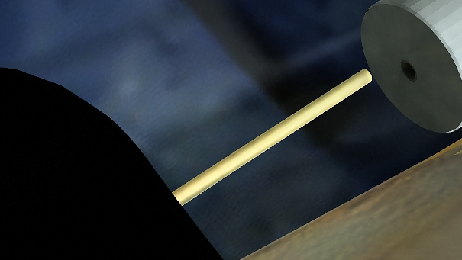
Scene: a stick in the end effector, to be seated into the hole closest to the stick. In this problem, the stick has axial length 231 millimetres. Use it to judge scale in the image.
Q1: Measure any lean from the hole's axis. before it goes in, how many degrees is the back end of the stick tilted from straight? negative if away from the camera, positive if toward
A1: +5°

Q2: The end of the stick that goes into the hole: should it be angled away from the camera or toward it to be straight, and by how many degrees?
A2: Toward the camera, 5°

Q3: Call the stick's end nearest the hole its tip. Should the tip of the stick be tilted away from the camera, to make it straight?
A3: No

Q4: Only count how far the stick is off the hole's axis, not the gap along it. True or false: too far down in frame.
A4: False

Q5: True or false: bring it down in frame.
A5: True

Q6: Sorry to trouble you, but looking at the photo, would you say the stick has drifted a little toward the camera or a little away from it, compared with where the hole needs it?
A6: toward
